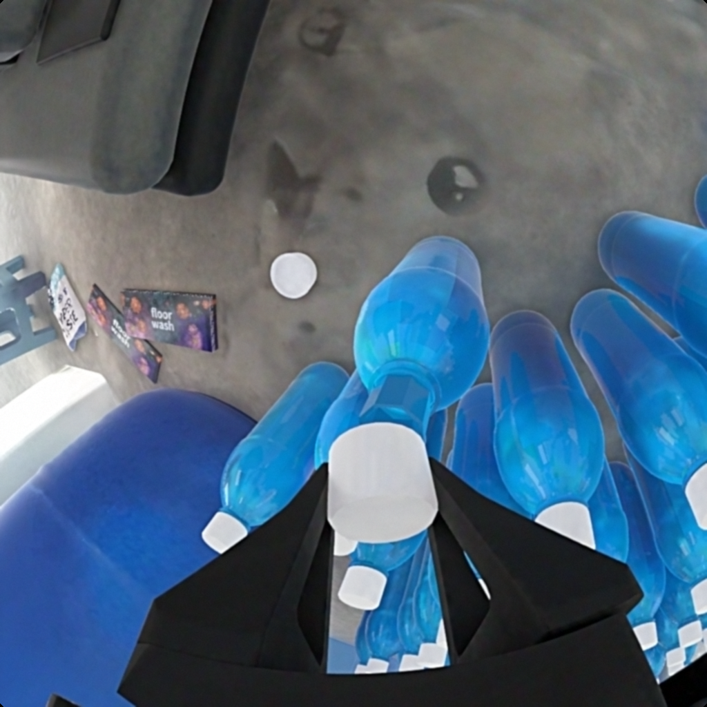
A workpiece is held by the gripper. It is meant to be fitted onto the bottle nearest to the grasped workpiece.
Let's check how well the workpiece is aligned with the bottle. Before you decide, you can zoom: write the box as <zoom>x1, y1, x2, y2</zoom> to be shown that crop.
<zoom>260, 330, 500, 570</zoom>
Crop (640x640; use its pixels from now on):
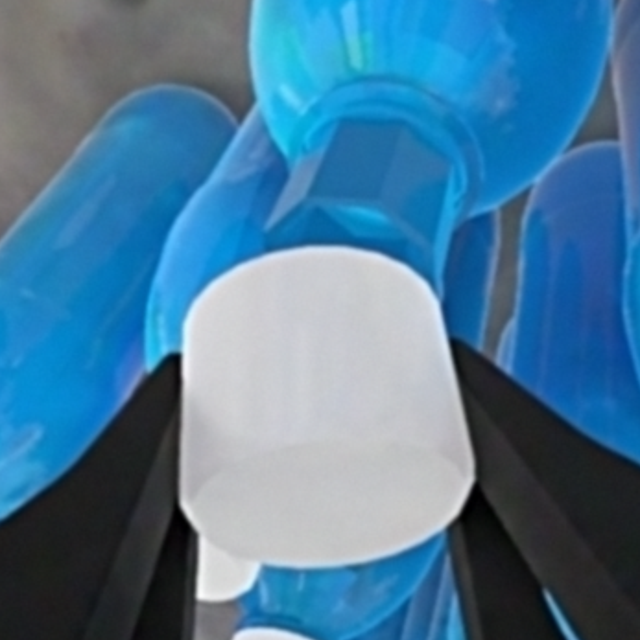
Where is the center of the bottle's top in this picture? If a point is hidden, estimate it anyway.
(348, 268)
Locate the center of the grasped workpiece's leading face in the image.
(312, 336)
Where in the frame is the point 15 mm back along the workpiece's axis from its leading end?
(323, 440)
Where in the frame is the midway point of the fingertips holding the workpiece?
(314, 384)
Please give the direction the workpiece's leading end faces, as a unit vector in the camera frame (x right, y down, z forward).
[-0.03, -0.55, 0.83]
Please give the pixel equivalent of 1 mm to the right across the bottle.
7.3
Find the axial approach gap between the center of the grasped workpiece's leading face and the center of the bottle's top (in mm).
17.7
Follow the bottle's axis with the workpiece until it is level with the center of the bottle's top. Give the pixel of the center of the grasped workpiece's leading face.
(346, 247)
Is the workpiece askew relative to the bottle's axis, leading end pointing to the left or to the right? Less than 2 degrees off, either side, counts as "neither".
Left
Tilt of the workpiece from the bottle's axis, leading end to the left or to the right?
Left
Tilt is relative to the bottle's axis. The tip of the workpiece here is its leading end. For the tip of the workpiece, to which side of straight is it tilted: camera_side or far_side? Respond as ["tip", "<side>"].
["tip", "camera_side"]
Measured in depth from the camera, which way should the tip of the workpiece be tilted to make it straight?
Away from the camera
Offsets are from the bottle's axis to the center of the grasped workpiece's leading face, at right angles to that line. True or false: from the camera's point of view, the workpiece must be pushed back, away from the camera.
True
